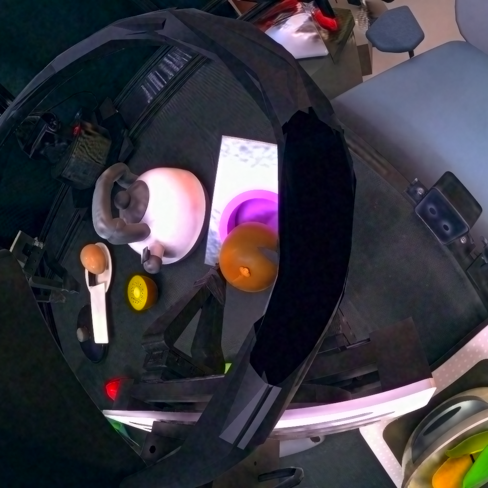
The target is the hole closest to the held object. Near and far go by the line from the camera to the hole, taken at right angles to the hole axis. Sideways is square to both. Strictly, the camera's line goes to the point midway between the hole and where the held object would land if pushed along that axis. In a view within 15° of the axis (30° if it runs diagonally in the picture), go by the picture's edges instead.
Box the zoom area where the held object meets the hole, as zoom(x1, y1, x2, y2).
zoom(200, 200, 360, 360)
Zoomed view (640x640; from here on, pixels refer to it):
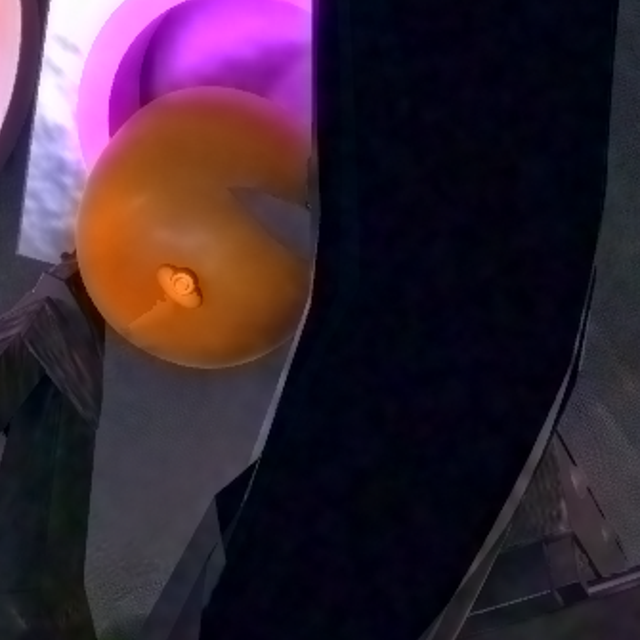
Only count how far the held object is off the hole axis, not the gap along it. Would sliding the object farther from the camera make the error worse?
Yes
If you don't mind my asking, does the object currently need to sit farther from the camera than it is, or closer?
closer
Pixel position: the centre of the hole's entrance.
[244, 130]
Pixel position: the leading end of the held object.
[224, 207]
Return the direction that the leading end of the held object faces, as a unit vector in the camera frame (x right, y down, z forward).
[0.25, -0.34, 0.91]
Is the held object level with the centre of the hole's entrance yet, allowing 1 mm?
yes
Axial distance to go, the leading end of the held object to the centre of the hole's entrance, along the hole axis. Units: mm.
0.4 mm
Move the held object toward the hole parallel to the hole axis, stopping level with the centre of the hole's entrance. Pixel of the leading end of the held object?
[225, 206]
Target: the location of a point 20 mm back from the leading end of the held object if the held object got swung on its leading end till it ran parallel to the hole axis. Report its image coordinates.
[199, 252]
